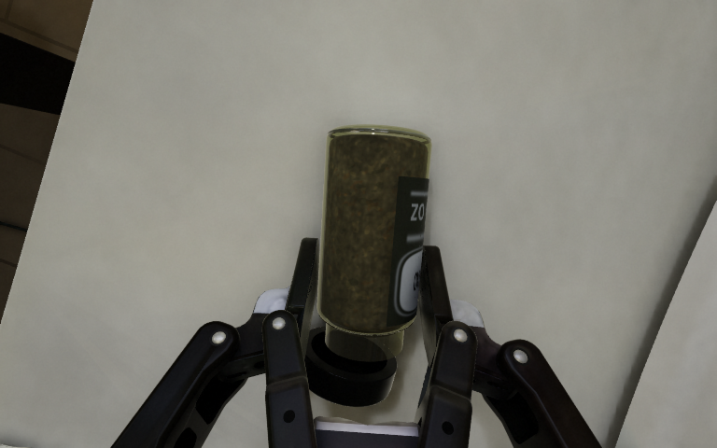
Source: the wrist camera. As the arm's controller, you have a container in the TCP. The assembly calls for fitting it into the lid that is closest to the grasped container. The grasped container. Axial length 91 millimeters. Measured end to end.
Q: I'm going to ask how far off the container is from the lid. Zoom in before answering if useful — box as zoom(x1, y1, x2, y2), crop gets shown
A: zoom(150, 0, 540, 390)
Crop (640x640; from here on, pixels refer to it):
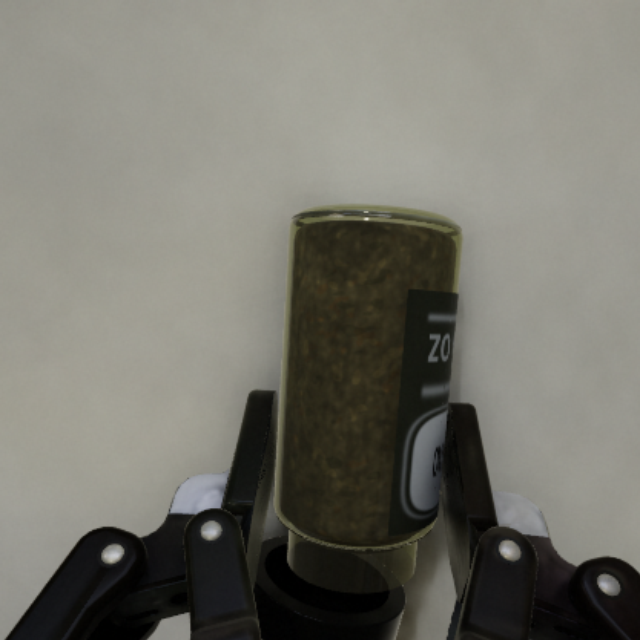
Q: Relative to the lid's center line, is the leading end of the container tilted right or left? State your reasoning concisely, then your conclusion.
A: Leading end at (351, 559)
50 mm back along its center line: (364, 378)
If it were straight, that would be at (399, 384)
The difference has a component of 35.0 px left
At about 3.85 px/mm, that's 35.0 / 3.85 = 9.1 mm
Its back end leans asin(9.1 / 50) = 10° that way, so its leading end points right
=> right
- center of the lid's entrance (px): (327, 574)
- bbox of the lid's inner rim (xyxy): [264, 541, 388, 613]
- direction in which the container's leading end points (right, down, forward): [-0.07, 0.99, 0.13]
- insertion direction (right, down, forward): [-0.25, 0.96, 0.13]
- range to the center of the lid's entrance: 16.3 cm
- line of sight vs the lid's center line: 63 degrees
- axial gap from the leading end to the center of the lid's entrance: 5.9 mm
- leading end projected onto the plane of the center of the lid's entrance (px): (345, 579)
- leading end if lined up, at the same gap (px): (332, 554)
